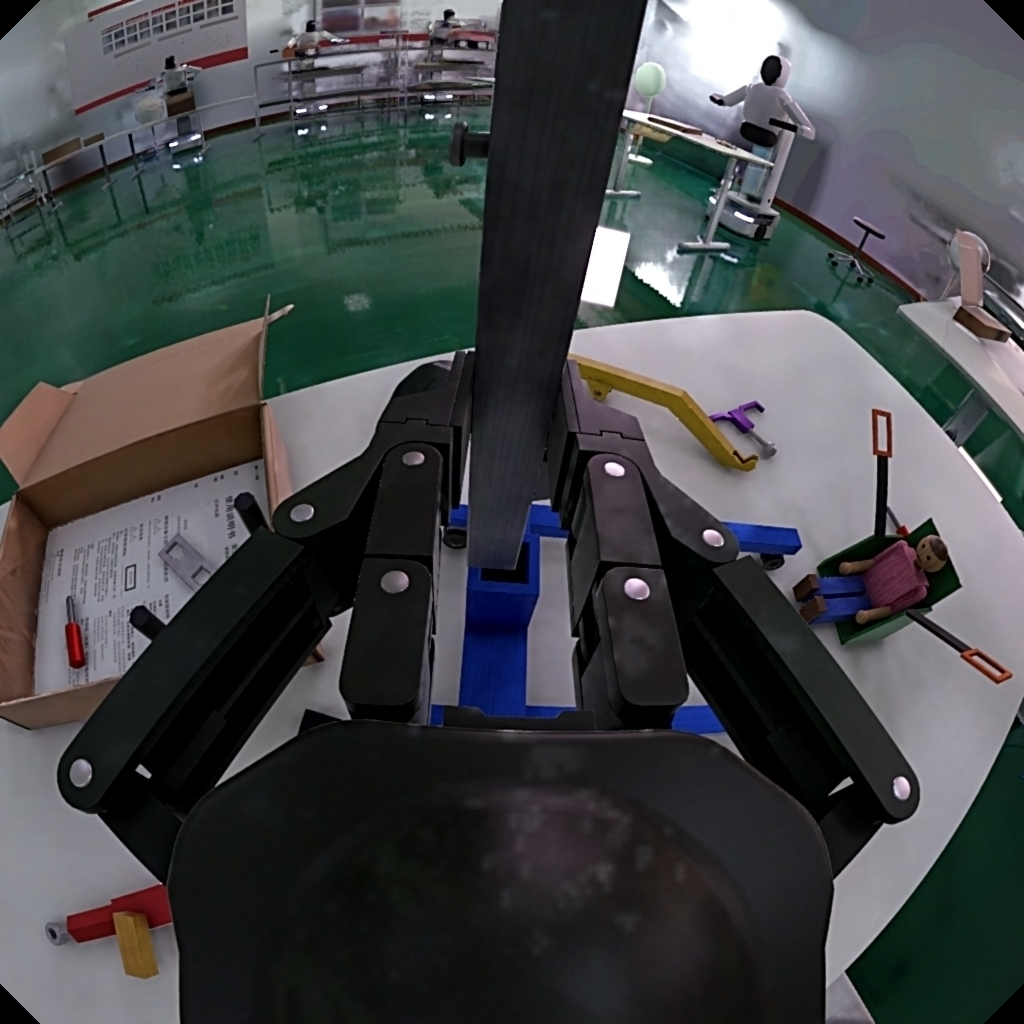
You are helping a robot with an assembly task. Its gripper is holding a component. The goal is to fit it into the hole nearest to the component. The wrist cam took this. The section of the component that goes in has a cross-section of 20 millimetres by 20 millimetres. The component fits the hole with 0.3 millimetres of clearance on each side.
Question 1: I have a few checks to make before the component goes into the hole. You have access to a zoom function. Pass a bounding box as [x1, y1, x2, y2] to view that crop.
[370, 390, 630, 650]
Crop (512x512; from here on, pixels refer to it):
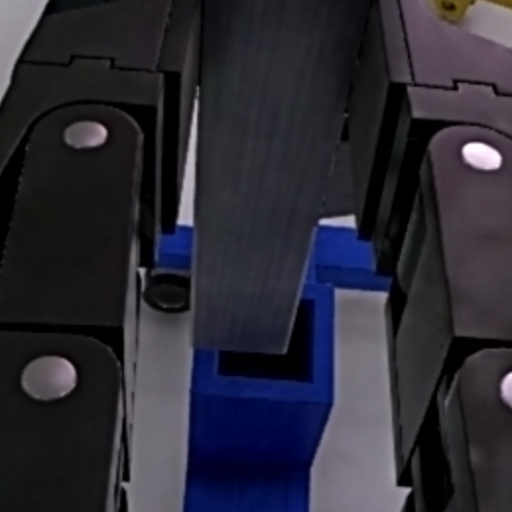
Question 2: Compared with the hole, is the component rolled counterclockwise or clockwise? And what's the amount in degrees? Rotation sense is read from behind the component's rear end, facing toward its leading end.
Counterclockwise, 1.1 degrees
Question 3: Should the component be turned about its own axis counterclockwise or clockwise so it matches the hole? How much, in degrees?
Clockwise, 1.1 degrees
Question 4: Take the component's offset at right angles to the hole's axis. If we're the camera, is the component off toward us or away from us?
toward us
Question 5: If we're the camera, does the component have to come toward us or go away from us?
away from us
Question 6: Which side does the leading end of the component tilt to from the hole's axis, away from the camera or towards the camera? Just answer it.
Away
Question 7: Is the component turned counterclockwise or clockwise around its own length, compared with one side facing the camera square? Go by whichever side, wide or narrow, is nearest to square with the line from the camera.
Counterclockwise
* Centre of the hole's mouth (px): x=265, y=336
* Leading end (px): x=239, y=310
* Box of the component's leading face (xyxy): [189, 265, 288, 356]
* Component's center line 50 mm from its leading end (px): x=258, y=171
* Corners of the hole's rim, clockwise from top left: x=222, y=293, x=312, y=301, x=310, y=381, x=215, y=374
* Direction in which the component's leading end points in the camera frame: [-0.10, 0.52, 0.85]
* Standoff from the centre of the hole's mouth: 18 mm
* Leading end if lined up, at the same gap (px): x=272, y=295
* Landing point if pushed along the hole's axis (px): x=234, y=351
